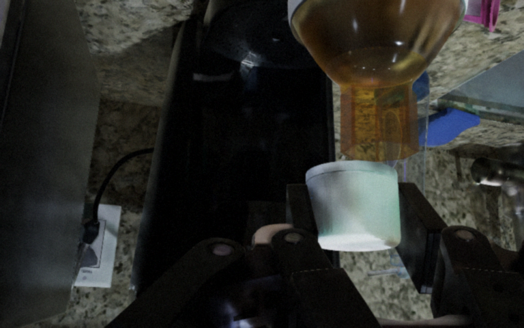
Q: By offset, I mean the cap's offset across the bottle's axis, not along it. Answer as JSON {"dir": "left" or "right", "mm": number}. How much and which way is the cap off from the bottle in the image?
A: {"dir": "left", "mm": 9.9}
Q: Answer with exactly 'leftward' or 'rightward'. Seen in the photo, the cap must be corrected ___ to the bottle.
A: rightward
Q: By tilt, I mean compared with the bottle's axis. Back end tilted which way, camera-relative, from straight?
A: Toward the camera.
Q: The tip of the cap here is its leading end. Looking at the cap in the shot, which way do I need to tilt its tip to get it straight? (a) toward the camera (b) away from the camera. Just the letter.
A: a
